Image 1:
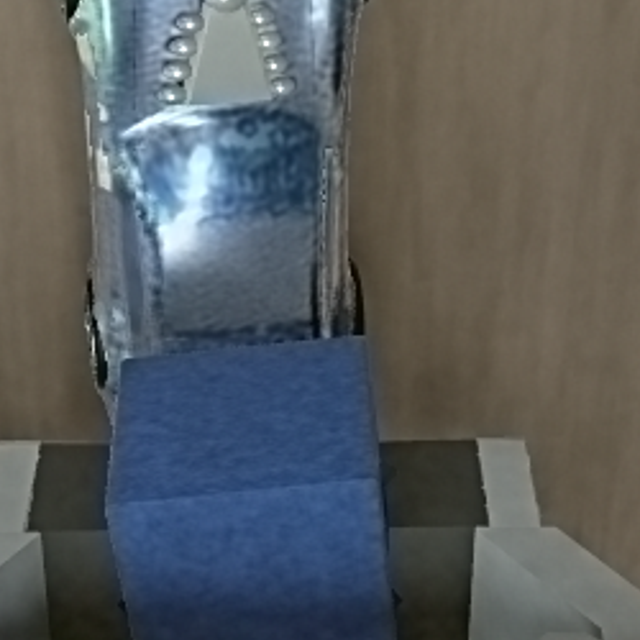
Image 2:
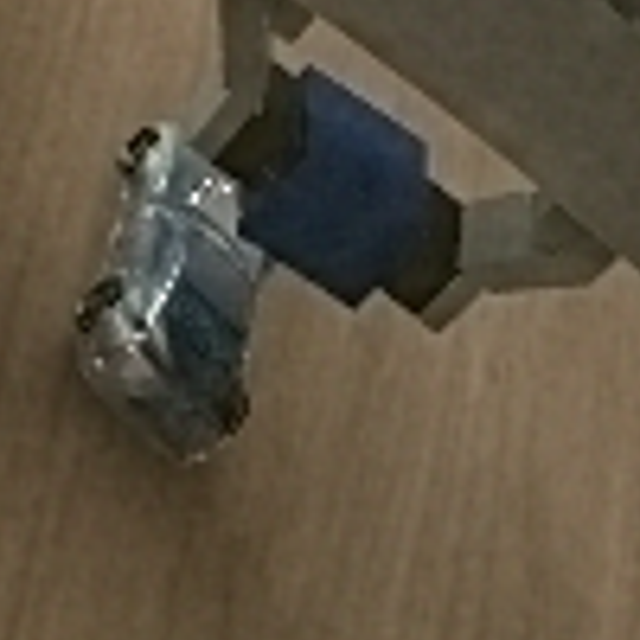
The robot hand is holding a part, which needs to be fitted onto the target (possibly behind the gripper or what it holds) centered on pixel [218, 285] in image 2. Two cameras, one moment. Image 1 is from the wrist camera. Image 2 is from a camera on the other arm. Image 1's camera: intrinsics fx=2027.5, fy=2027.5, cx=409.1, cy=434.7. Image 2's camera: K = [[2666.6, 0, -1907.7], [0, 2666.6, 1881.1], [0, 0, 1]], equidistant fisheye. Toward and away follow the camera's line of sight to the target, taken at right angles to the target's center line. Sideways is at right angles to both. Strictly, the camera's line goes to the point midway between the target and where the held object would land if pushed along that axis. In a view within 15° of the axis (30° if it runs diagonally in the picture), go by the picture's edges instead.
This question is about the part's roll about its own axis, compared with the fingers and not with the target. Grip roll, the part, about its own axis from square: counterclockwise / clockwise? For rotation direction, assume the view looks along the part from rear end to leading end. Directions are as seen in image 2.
counterclockwise

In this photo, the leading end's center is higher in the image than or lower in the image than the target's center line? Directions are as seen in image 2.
higher

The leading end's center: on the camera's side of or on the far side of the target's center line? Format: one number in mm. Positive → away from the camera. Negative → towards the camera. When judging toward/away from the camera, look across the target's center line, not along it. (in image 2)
-3

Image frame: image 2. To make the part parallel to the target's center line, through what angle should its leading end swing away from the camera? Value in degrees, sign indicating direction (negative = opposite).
-3

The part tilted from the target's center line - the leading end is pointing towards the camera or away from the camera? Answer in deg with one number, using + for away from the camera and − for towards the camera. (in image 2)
+3

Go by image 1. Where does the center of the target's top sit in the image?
[238, 292]

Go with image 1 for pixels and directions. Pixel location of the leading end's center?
[258, 444]

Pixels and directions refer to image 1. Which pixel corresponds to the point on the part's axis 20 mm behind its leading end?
[258, 566]

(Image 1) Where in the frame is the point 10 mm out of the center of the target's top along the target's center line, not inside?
[252, 341]

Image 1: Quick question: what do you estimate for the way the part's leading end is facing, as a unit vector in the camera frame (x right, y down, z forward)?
[-0.06, -0.58, 0.81]

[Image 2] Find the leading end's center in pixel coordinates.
[297, 226]

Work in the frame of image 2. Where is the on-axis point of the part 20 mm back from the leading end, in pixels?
[354, 163]

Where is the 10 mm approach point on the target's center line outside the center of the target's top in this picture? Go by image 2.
[252, 263]

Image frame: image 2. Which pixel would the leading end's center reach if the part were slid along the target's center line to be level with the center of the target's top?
[209, 285]

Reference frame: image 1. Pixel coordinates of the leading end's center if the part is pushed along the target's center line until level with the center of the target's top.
[221, 308]

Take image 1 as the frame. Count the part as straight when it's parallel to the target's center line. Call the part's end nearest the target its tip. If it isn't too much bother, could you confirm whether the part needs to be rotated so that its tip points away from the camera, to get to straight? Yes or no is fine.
No
